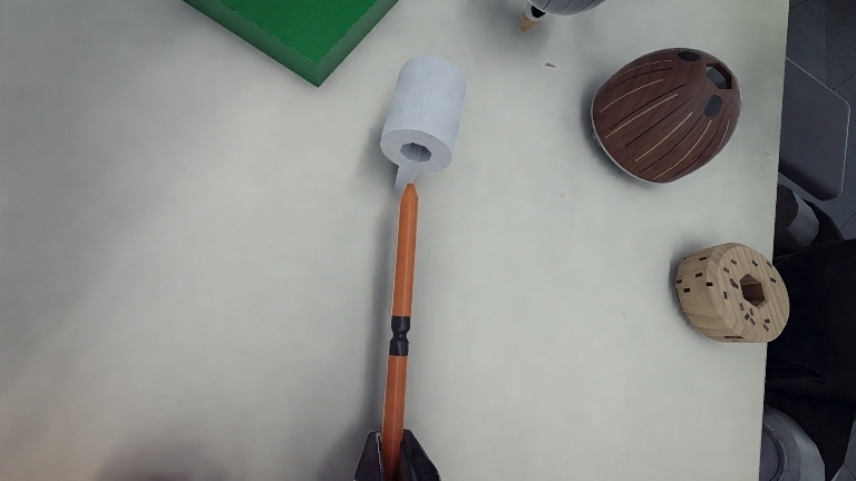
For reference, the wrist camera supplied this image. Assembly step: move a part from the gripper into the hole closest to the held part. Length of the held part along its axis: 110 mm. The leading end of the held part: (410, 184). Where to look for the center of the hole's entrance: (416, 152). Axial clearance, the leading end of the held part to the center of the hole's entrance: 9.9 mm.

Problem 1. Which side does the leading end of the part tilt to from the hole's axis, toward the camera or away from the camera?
Toward

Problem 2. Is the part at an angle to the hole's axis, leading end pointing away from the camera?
No

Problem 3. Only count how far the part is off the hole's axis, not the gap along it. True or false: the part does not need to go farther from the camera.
True
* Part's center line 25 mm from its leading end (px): (405, 249)
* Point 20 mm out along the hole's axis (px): (404, 201)
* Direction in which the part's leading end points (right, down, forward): [0.06, -0.98, 0.20]
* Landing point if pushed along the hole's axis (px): (416, 162)
